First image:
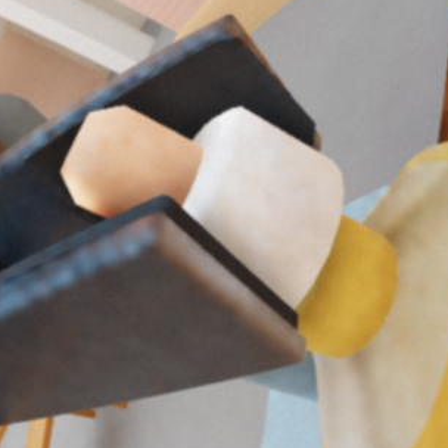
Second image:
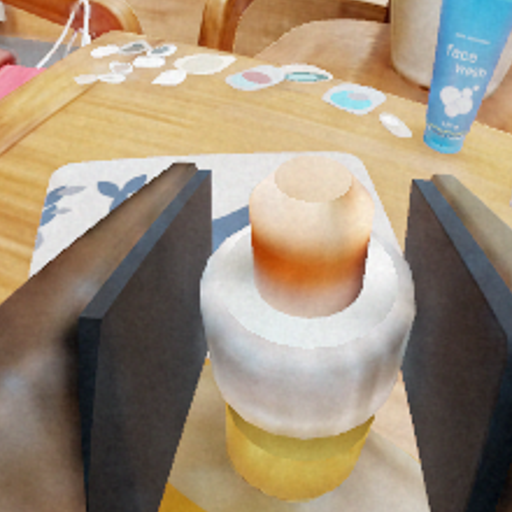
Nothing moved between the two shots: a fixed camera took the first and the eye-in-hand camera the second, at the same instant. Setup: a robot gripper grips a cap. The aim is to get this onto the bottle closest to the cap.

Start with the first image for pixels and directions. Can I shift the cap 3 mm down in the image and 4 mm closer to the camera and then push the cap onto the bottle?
No. That move goes the wrong way. Swing the cap's back end 2° down in the image and 5° closer to the camera, pivoting on its leading end. Move the cap 3 mm down in the image and 4 mm farther from the camera. Then slide it straight on.
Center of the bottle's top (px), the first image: (282, 265)
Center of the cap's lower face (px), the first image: (282, 244)
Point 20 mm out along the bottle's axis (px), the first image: (178, 222)
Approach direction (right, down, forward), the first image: [0.74, 0.33, 0.59]
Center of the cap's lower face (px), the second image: (305, 354)
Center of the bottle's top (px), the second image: (302, 393)
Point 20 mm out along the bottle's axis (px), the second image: (316, 313)
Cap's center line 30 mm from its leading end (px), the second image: (311, 216)
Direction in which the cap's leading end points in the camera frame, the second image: [-0.02, 0.62, 0.79]
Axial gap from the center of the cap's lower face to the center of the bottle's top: 4 mm
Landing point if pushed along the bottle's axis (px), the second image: (303, 368)
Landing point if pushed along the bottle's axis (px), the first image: (301, 252)
